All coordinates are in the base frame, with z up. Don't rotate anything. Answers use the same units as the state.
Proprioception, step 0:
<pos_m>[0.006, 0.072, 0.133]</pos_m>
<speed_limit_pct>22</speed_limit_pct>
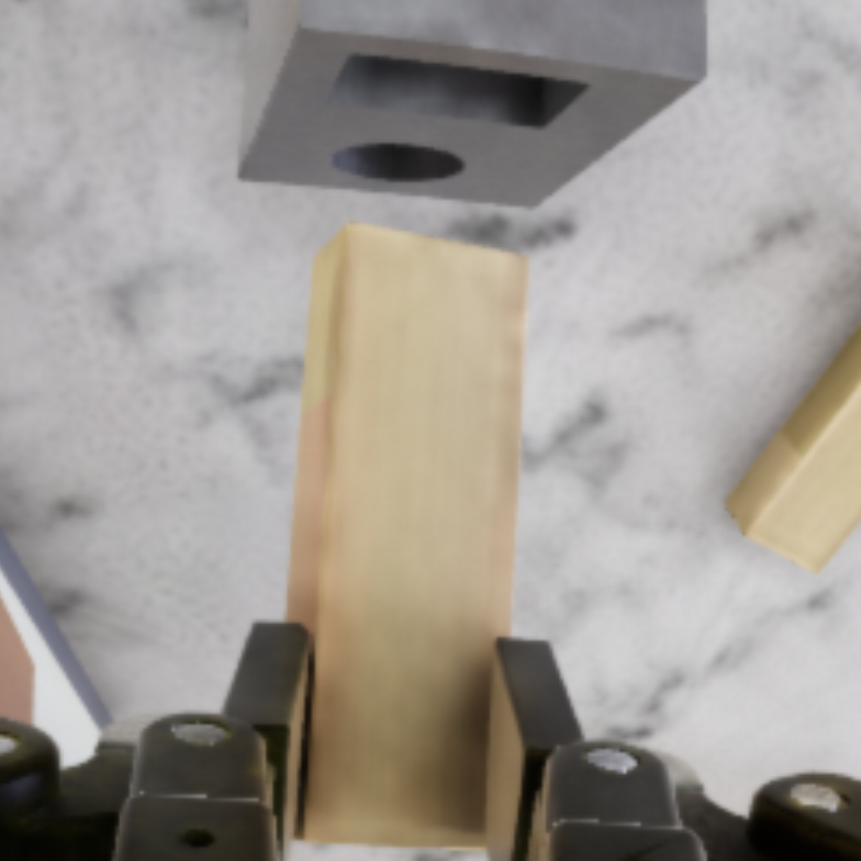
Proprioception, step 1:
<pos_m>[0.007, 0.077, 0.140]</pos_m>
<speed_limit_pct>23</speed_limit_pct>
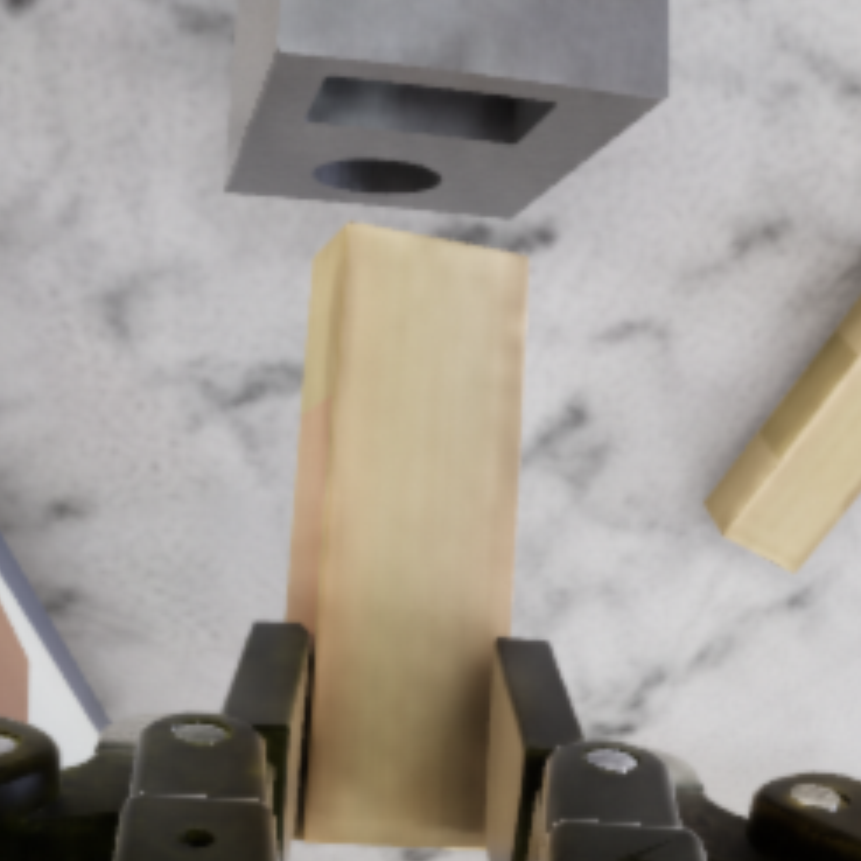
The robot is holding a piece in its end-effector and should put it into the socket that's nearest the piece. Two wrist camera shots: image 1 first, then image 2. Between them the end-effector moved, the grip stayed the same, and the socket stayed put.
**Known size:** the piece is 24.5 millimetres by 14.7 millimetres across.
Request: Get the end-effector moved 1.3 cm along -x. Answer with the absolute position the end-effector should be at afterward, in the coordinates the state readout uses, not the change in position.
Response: [-0.006, 0.077, 0.140]
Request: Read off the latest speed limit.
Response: 23%
